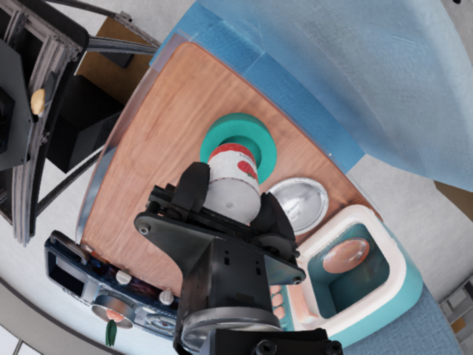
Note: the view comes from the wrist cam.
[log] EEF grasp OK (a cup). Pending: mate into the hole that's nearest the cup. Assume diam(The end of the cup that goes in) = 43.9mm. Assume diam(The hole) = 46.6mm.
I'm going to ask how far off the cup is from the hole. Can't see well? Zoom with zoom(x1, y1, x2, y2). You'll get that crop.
zoom(160, 110, 280, 230)
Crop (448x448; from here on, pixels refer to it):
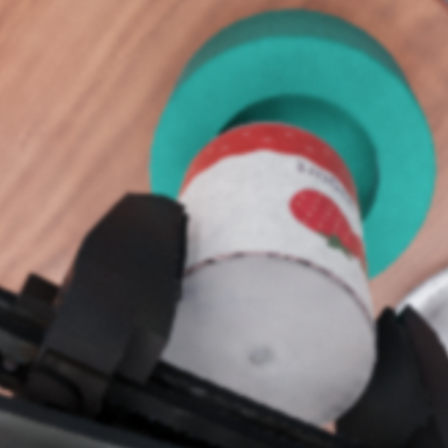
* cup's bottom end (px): (268, 201)
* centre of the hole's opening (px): (293, 177)
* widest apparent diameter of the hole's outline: 174 px
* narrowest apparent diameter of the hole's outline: 160 px
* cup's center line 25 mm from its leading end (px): (265, 256)
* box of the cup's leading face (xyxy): [182, 121, 355, 274]
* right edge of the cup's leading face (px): (355, 203)
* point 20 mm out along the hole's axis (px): (293, 209)
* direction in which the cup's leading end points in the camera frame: [0.01, -0.53, 0.85]
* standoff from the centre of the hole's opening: 17 mm
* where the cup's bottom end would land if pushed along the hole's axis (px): (269, 175)
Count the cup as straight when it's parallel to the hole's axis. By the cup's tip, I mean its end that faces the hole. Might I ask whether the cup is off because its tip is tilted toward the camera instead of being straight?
Yes
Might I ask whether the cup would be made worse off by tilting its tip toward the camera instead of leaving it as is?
Yes
